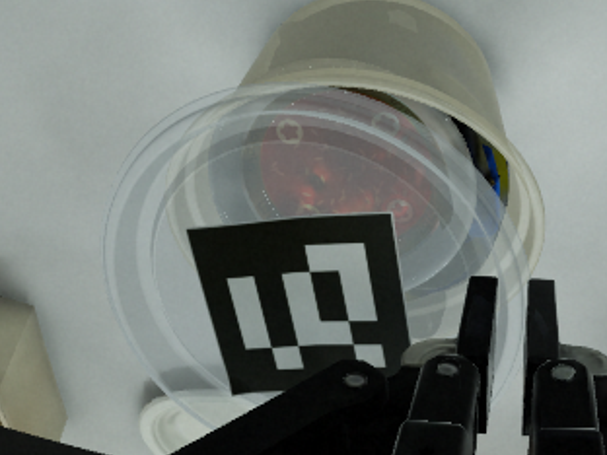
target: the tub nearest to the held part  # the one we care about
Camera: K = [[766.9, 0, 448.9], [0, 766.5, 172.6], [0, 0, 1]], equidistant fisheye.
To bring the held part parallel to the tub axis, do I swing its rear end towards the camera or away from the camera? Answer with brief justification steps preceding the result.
Leading end at [309, 290]
10 mm back along its center line: [300, 309]
If it were straight, that would be at [303, 319]
The difference has a component of 6.7 px towards the camera
At about 2.23 px/mm, that's 6.7 / 2.23 = 3.0 mm
Its rear end leans asin(3.0 / 10) = 17° that way, so its leading end points away from the camera
Final answer: Away

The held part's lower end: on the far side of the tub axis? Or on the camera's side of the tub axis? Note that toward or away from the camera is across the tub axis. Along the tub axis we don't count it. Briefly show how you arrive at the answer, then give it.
Leading end at [309, 290], tub at [350, 237]
Gap along the axis ≈ 23.7 mm
Pushed straight in, it lands at [321, 227]
Its miss has a component of 4.1 px towards the camera
Scale that way ≈ 2.29 px/mm
Offset = 4.1 / 2.29 = 1.8 mm
Final answer: Camera's side

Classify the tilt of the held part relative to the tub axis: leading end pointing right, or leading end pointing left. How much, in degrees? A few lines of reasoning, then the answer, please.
Leading end at [309, 290]
10 mm back along its center line: [300, 309]
If it were straight, that would be at [303, 319]
The difference has a component of 5.0 px left
At about 3.78 px/mm, that's 5.0 / 3.78 = 1.3 mm
Its rear end leans asin(1.3 / 10) = 7° that way, so its leading end points right
Final answer: Right, 7°

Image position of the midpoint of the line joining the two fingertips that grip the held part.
[510, 310]

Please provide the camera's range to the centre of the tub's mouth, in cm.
22.8 cm
